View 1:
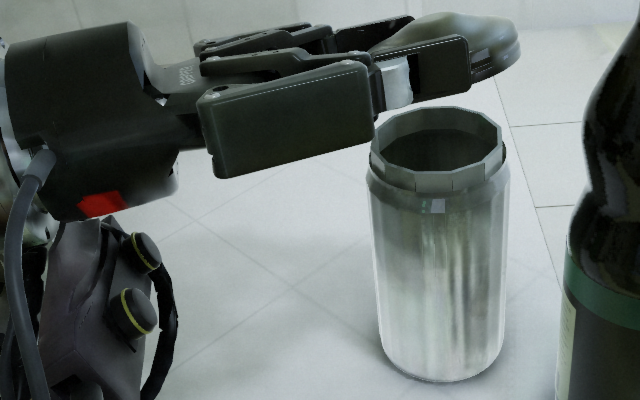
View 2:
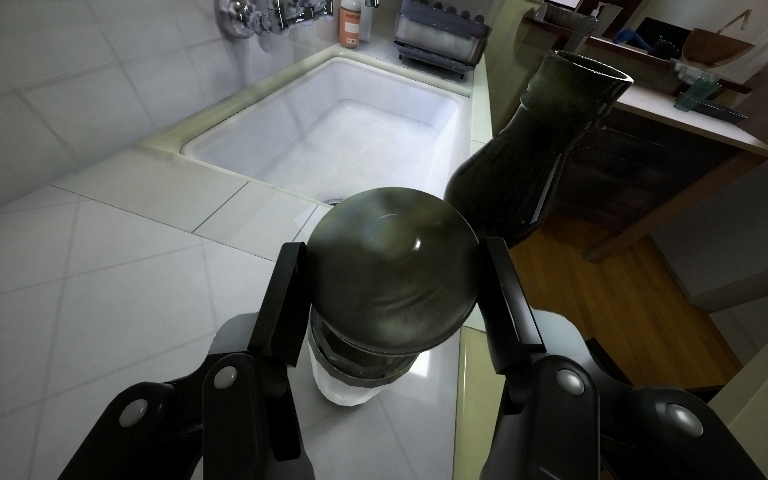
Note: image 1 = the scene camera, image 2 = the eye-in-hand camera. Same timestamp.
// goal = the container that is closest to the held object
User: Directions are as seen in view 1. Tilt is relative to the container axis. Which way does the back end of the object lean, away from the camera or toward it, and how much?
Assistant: Away from the camera, 11 degrees.
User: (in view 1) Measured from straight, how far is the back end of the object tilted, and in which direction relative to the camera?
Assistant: 11°, away from the camera
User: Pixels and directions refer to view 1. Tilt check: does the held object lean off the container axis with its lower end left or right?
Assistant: right
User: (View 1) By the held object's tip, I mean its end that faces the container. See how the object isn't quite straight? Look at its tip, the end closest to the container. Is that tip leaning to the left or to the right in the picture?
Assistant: Right
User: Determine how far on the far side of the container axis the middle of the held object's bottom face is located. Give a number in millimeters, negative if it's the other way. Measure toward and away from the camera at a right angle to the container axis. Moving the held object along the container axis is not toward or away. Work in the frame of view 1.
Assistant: -1
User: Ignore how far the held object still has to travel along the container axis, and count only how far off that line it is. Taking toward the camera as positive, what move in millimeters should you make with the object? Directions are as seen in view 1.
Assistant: -1 mm
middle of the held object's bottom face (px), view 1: (441, 69)
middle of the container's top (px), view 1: (435, 137)
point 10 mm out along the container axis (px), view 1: (435, 118)
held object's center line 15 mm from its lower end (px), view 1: (434, 35)
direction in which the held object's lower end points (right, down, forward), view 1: [0.27, 0.88, 0.39]
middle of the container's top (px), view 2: (373, 305)
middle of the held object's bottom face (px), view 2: (392, 266)
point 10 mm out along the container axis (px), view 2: (376, 297)
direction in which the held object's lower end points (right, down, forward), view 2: [0.05, 0.54, 0.84]
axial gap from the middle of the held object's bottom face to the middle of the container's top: 35 mm
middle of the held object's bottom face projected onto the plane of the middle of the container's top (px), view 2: (377, 301)
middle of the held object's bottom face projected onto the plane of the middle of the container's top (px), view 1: (442, 138)
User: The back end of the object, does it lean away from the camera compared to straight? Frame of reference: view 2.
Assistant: No
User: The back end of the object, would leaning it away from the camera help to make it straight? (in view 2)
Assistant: Yes
